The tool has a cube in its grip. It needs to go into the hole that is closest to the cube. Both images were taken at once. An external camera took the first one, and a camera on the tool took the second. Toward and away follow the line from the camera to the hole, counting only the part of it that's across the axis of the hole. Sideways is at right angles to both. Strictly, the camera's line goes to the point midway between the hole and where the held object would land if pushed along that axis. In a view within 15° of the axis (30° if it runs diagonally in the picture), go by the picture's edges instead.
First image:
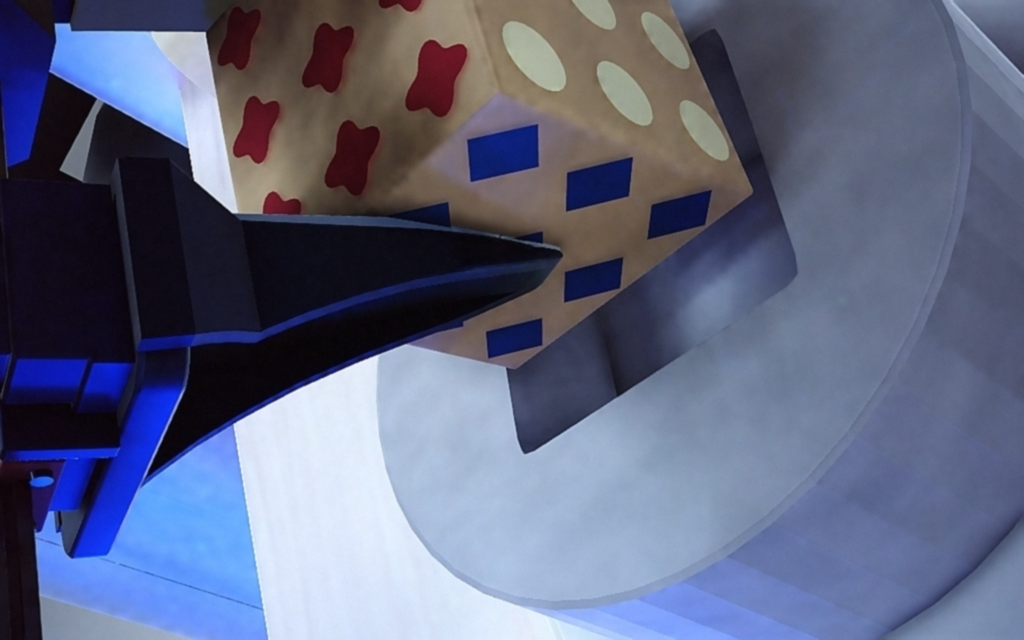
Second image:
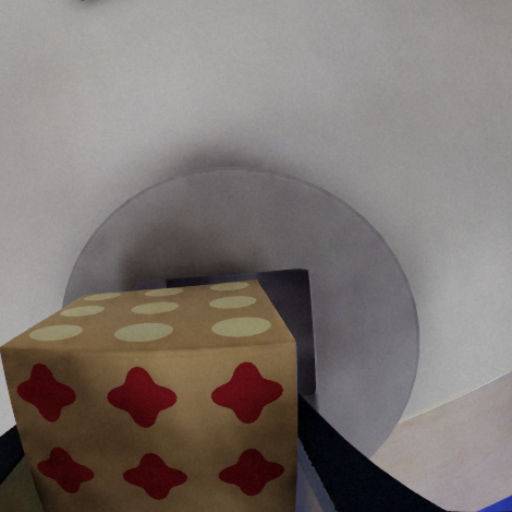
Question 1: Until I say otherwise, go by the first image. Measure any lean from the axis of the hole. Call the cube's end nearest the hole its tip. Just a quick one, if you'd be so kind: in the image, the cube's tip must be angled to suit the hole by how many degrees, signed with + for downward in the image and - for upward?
+9°
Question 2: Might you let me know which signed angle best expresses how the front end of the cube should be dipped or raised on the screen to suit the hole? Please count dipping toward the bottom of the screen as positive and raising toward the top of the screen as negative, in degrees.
+9°
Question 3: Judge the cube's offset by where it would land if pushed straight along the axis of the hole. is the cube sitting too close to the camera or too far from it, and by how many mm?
too far from the camera, 13 mm
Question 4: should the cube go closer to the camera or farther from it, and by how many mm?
closer to the camera, 13 mm
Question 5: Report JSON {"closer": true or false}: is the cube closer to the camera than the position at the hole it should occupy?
{"closer": false}
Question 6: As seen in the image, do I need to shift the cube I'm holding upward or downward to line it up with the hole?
downward
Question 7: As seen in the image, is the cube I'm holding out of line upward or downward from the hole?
upward
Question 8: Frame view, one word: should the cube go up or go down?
down
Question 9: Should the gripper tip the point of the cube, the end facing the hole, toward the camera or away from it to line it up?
Toward the camera
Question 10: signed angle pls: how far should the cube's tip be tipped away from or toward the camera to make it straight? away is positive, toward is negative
-9°
